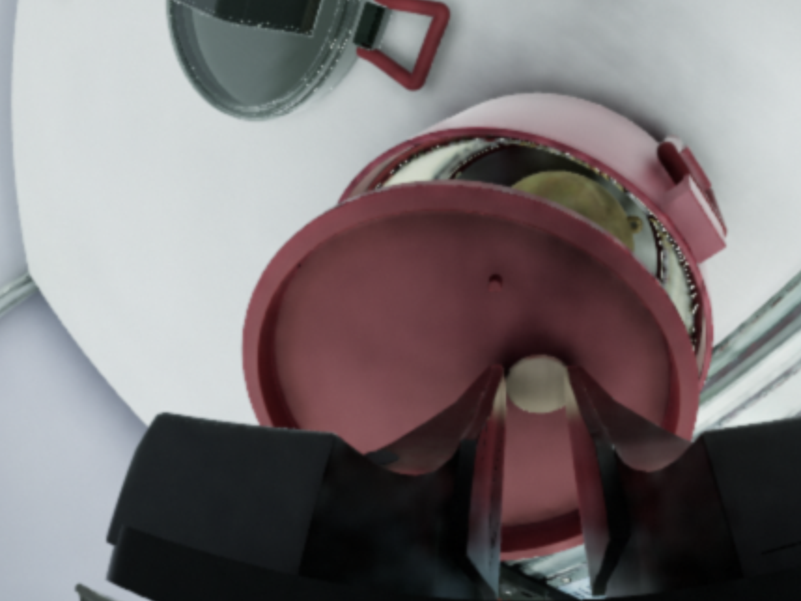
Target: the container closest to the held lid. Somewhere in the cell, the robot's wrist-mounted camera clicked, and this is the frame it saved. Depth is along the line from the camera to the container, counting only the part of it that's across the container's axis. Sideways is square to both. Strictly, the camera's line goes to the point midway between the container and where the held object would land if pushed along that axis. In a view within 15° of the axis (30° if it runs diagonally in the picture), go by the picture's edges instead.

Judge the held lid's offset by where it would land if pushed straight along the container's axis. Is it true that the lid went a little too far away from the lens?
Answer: Yes
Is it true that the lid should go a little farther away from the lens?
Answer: No
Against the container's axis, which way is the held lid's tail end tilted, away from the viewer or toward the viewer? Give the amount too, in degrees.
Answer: toward, 12°
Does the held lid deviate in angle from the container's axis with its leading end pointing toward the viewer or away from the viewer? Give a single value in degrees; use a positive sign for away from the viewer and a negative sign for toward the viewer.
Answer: 12
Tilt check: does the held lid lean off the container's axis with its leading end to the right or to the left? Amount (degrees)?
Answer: left, 10°
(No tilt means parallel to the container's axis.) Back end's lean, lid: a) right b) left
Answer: a
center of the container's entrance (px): [495, 339]
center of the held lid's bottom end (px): [464, 396]
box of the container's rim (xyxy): [326, 136, 705, 471]
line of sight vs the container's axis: 41°
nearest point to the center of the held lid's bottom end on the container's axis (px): [476, 373]
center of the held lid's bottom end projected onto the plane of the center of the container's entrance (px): [483, 362]
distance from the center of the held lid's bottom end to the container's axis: 12.3 mm
